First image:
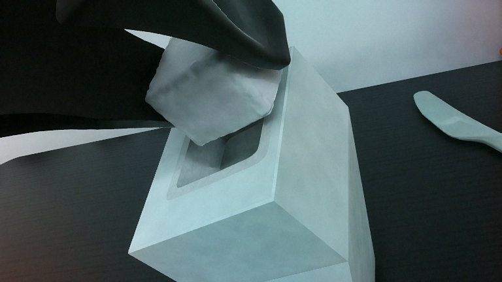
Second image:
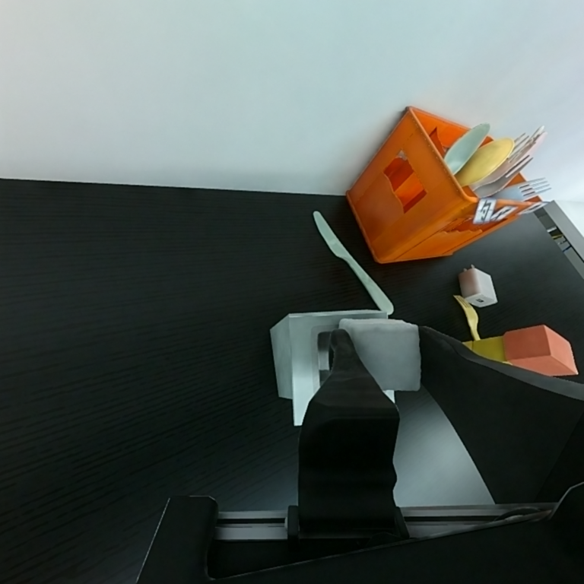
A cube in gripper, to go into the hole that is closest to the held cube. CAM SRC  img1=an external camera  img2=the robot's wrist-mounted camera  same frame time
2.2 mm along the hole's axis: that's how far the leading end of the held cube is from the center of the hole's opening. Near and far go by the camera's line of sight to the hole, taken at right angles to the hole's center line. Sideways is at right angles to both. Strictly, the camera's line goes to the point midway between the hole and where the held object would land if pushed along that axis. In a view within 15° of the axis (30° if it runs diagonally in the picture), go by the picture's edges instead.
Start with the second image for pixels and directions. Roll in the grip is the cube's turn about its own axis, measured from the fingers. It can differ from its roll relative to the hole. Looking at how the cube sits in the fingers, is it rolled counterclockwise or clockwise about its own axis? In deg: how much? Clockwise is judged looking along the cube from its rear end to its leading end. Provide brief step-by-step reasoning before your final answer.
Across its leading end, its midline runs from [365, 318] to [366, 373]
Square in the fingers, that would run from [364, 318] to [366, 373]
So it's rolled about 1° clockwise
=> clockwise, 1°
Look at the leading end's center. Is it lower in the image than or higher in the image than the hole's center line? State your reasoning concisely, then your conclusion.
Leading end at [365, 345], hole at [348, 359]
Gap along the axis ≈ 2.2 mm
Pushed straight in, it lands at [364, 345]
Its miss has a component of 14.8 px up in the image
Scale that way ≈ 1.66 px/mm
Offset = 14.8 / 1.66 = 8.9 mm
=> higher
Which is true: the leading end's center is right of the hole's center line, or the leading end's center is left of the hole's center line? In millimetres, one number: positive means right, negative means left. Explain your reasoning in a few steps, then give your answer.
Leading end at [365, 345], hole at [348, 359]
Gap along the axis ≈ 2.2 mm
Pushed straight in, it lands at [364, 345]
Its miss has a component of 16.4 px right
Scale that way ≈ 1.64 px/mm
Offset = 16.4 / 1.64 = 10.0 mm
=> 10.0
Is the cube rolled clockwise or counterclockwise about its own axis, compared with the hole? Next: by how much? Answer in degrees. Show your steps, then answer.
Across its leading end, its midline runs from [365, 318] to [366, 373]
Matched to the hole, that would run from [363, 318] to [367, 373]
So it's rolled about 3° clockwise
=> clockwise, 3°
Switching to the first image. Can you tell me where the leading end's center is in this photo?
[246, 98]
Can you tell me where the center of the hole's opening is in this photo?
[223, 131]
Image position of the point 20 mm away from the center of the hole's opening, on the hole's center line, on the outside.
[180, 94]
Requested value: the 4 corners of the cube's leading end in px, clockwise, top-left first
[222, 84], [292, 45], [277, 116], [200, 151]
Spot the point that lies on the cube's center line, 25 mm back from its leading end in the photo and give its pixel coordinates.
[192, 48]
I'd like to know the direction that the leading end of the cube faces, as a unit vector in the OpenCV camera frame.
[0.65, 0.57, 0.49]
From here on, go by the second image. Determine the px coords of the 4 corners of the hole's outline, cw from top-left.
[316, 331], [376, 328], [380, 388], [320, 392]
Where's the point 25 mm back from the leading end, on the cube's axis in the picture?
[383, 355]
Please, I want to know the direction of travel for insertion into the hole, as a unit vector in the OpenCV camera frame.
[-0.01, 0.06, 1.00]
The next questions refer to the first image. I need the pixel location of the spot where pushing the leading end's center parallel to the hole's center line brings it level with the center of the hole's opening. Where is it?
[250, 102]
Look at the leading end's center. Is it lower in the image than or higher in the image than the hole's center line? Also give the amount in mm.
higher, 13.4 mm
